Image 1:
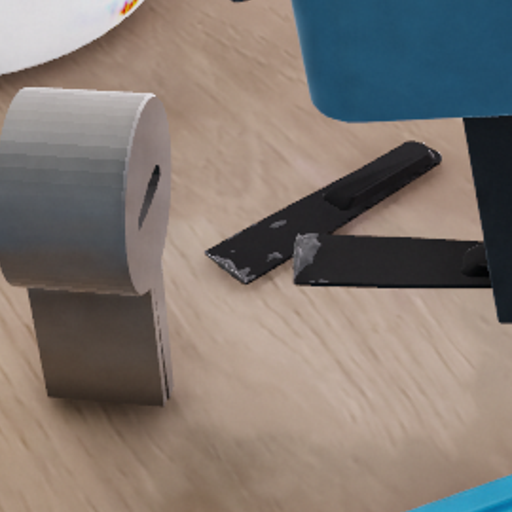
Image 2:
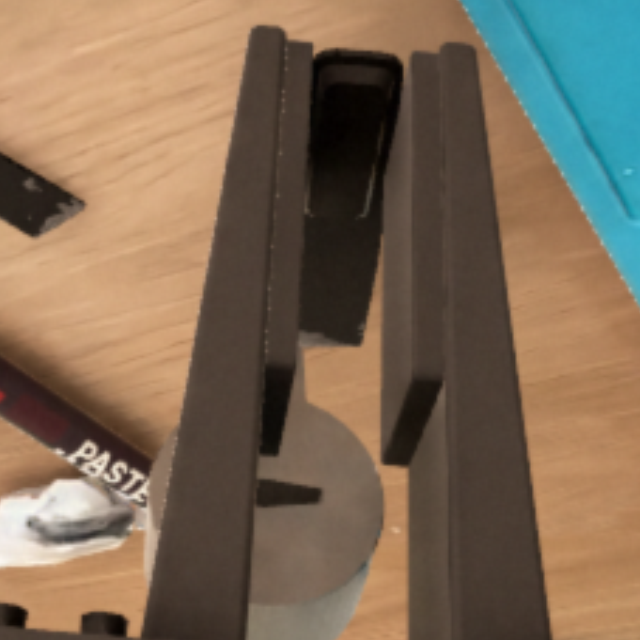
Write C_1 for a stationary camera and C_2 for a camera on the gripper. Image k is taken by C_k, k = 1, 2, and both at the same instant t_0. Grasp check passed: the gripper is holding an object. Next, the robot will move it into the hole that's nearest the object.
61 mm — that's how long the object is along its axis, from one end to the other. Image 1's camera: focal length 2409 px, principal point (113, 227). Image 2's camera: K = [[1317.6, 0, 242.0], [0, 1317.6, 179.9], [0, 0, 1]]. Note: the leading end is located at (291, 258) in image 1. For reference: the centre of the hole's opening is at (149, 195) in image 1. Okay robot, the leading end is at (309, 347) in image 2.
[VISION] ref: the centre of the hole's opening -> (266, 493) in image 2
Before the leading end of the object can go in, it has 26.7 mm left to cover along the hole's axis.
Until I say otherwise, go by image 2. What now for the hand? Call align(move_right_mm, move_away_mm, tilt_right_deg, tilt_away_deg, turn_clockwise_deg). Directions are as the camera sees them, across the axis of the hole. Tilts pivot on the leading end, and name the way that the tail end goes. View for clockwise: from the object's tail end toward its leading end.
align(-2.2, -10.1, 0, 3, 0)
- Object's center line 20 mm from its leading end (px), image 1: (399, 260)
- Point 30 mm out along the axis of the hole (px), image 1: (309, 205)
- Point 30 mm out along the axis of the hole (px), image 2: (285, 389)
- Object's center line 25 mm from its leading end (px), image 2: (327, 247)
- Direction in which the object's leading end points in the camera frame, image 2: [-0.06, 0.63, 0.78]
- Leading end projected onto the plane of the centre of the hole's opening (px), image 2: (290, 440)
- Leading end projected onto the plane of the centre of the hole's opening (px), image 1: (149, 248)

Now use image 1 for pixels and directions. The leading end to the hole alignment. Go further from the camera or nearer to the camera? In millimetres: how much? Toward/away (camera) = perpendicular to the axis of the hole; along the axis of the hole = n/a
3.3 mm nearer

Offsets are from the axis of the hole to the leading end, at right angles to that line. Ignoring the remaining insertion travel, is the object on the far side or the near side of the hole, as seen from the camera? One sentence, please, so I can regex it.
It is on the far side.
